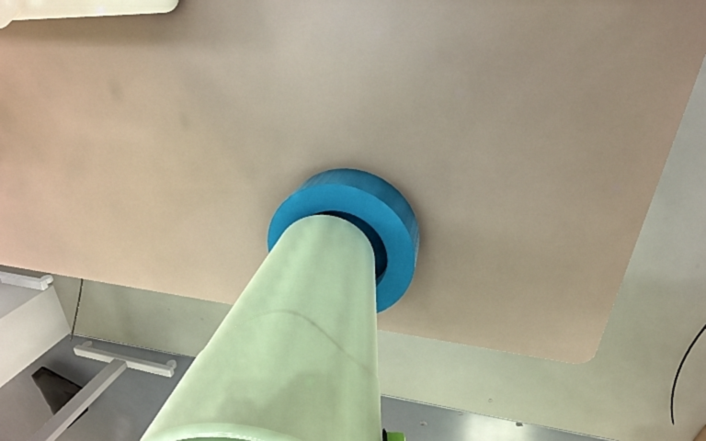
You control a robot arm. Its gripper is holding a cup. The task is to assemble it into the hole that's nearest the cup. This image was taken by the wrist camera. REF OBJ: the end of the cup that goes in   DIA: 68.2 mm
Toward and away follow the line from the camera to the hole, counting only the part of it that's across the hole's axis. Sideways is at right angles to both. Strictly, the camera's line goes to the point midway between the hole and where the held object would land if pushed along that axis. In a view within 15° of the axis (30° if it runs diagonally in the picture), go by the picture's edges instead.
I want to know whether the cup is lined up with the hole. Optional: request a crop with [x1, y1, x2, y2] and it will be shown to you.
[90, 121, 410, 441]
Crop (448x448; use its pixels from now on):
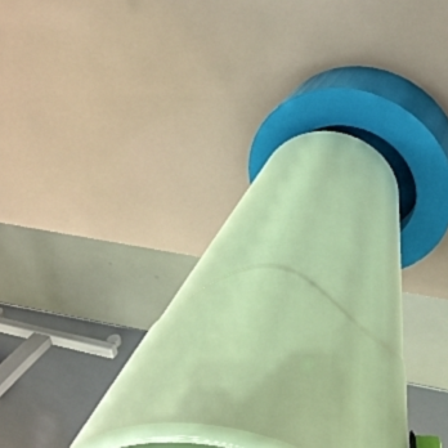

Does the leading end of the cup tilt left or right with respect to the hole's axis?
Left

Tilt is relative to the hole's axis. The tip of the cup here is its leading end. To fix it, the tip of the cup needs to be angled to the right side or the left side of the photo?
It needs to be angled to the right side.
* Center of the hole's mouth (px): (347, 189)
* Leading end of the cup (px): (330, 190)
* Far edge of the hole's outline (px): (320, 236)
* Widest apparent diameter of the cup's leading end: 135 px
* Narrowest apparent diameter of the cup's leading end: 112 px
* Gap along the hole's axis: 6.3 mm
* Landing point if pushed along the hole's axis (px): (333, 184)
